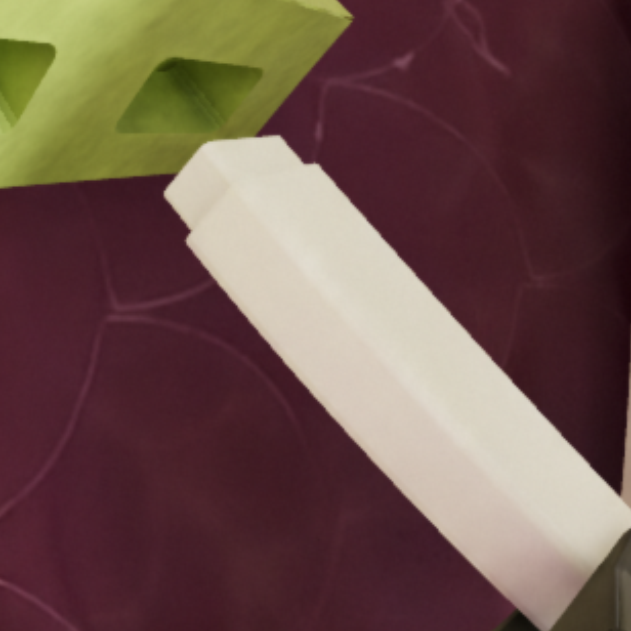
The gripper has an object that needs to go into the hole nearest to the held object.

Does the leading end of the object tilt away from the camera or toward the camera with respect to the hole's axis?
toward
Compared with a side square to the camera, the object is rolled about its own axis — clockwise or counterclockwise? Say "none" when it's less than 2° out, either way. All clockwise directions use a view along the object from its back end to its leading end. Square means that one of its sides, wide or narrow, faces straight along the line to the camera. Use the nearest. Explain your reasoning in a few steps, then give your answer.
Across its leading end, its midline runs from (204, 188) to (247, 138)
Square to the camera, that would run from (197, 187) to (253, 140)
So it's rolled about 27° counterclockwise
So: counterclockwise
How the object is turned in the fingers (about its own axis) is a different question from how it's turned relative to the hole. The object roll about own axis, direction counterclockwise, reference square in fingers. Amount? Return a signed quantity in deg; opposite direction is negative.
-3
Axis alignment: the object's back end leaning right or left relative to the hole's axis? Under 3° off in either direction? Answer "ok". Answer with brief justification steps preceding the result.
Leading end at (225, 163)
50 mm back along its center line: (373, 337)
If it were straight, that would be at (368, 339)
The difference has a component of 4.6 px right
At about 4.77 px/mm, that's 4.6 / 4.77 = 1.0 mm
Its back end leans asin(1.0 / 50) = 1° that way, so its leading end points left
So: ok
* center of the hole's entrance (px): (193, 98)
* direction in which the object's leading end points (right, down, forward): [-0.67, -0.74, 0.07]
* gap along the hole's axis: 18.0 mm
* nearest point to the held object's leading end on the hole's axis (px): (237, 154)
